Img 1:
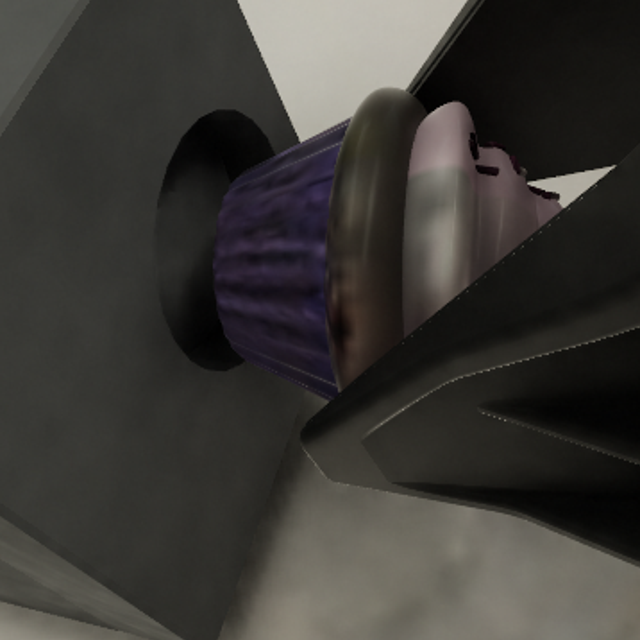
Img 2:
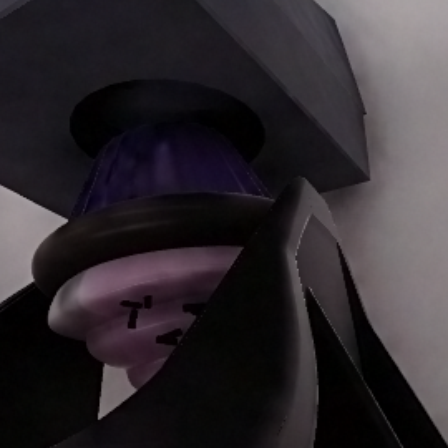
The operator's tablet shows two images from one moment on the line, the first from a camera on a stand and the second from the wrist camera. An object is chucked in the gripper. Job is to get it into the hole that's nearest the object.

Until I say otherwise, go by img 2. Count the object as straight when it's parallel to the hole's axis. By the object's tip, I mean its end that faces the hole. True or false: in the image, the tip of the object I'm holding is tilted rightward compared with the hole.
False

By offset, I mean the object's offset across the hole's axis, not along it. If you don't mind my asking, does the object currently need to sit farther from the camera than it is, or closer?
closer

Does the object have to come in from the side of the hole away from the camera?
Yes

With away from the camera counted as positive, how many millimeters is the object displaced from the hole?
3.8 mm
